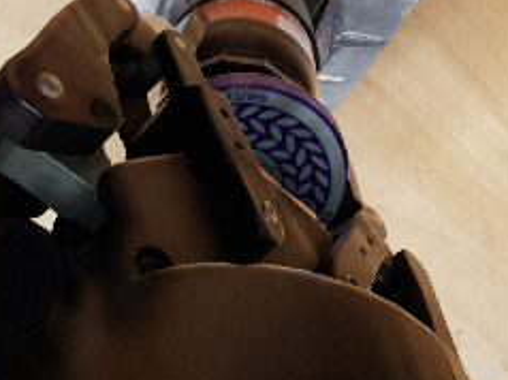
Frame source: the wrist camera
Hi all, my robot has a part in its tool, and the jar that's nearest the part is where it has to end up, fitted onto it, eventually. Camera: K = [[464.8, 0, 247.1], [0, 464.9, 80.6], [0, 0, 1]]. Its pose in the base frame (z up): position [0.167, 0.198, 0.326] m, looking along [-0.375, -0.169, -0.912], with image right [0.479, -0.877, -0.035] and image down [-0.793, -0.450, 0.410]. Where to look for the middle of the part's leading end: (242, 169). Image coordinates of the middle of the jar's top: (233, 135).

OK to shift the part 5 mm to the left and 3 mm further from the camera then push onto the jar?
Not yet. Swing the part's rear end 3.5° to the left and 3.3° further from the camera, pivoting on its leading end. Then make that move, and guide it straight on.
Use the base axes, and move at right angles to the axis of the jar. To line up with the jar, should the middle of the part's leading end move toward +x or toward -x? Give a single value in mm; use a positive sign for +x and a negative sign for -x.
-5
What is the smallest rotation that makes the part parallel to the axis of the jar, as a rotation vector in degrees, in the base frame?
[-2, -4, 0]
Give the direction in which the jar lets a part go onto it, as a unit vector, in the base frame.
[0.00, 0.00, -1.00]
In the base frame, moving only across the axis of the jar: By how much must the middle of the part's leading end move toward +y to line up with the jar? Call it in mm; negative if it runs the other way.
3
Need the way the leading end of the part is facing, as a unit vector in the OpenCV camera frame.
[-0.03, -0.36, 0.93]
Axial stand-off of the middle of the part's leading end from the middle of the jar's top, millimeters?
26 mm
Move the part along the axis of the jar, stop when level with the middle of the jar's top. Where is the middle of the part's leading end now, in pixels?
(245, 129)
